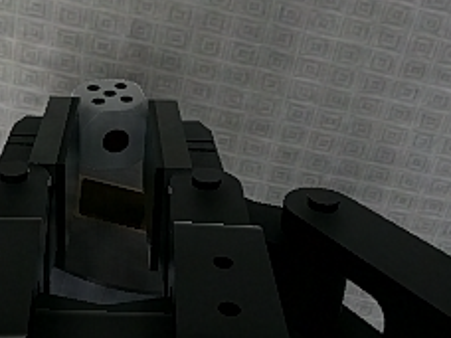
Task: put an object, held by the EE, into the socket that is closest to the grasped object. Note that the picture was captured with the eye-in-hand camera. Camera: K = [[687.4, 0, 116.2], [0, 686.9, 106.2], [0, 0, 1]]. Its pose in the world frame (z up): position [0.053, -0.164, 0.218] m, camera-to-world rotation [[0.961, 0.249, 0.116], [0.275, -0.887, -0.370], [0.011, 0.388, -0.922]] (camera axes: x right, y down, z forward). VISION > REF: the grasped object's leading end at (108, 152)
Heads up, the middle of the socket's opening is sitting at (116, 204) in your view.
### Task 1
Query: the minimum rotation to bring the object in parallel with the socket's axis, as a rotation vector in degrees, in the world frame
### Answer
[-6, 0, -15]
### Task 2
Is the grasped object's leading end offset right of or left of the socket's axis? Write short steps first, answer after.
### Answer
Leading end at (108, 152), socket at (116, 204)
Gap along the axis ≈ 12.0 mm
Pushed straight in, it lands at (95, 194)
Its miss has a component of 23.2 px left
Scale that way ≈ 4.01 px/mm
Offset = 23.2 / 4.01 = 5.8 mm
Answer: left
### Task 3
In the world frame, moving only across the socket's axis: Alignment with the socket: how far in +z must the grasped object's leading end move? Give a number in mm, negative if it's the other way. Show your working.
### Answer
Move right ≈ 5.8 mm, along [0.99, 0.00, 0.15]
Move away from the camera ≈ -1.4 mm, along [0.15, 0.00, -0.99]
z: 5.8 × 0.15 + -1.4 × -0.99 = 2.3 mm
Answer: 2.3
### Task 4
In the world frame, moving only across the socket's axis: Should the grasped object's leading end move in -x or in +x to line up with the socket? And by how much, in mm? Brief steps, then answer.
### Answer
Move right ≈ 5.8 mm, along [0.99, 0.00, 0.15]
Move away from the camera ≈ -1.4 mm, along [0.15, 0.00, -0.99]
x: 5.8 × 0.99 + -1.4 × 0.15 = 5.5 mm
Answer: +x, 5.5 mm
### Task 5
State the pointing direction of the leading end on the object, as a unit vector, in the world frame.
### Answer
[0.25, -0.96, -0.11]
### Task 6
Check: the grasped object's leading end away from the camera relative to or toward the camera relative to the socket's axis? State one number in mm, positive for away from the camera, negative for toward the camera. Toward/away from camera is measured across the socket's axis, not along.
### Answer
1.4
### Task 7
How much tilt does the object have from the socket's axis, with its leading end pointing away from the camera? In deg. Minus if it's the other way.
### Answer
9
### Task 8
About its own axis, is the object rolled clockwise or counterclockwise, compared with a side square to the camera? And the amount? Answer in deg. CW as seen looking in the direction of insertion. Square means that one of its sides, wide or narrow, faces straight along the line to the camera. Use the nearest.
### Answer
counterclockwise, 12 deg
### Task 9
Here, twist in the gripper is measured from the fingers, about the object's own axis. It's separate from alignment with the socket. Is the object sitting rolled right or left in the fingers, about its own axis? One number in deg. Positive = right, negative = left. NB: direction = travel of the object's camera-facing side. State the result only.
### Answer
13
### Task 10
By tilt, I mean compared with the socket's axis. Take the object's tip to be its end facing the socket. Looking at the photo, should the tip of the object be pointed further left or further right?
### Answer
It should be pointed further left.
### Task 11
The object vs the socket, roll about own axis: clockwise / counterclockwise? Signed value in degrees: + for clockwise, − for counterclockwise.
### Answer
-13
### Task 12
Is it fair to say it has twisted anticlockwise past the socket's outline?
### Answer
Yes
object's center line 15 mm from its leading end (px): (109, 98)
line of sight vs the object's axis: 57 deg
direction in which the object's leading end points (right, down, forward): [-0.02, 0.87, 0.49]
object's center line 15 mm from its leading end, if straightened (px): (125, 98)
